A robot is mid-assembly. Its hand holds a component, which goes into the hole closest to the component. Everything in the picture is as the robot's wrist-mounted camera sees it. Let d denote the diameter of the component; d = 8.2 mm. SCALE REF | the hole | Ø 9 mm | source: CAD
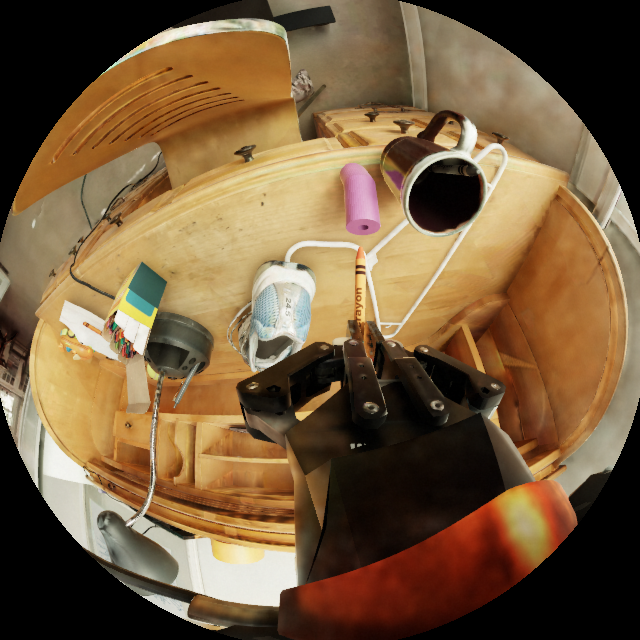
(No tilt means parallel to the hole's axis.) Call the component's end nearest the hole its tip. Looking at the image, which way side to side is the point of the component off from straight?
Right
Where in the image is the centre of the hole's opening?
(363, 227)
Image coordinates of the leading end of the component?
(360, 246)
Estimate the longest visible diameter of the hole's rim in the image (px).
11
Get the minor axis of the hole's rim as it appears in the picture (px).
5
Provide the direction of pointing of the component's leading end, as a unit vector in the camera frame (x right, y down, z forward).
[0.04, -1.00, 0.02]
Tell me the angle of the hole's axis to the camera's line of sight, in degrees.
61
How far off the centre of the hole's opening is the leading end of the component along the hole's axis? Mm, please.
17.9 mm
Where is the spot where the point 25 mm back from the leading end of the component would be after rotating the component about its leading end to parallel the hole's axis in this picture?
(362, 276)
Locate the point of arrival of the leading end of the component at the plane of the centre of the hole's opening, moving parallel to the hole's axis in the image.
(359, 227)
